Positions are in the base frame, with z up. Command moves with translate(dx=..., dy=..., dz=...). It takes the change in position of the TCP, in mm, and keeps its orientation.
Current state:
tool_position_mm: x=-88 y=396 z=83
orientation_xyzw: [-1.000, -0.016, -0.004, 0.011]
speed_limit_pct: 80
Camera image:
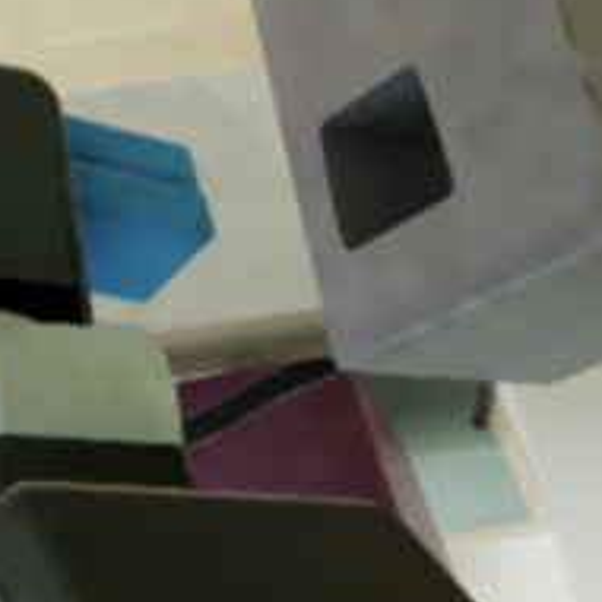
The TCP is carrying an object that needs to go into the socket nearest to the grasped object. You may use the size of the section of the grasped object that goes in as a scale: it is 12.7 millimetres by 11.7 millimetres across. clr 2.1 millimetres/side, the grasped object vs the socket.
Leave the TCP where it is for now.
translate(dx=0, dy=0, dz=0)
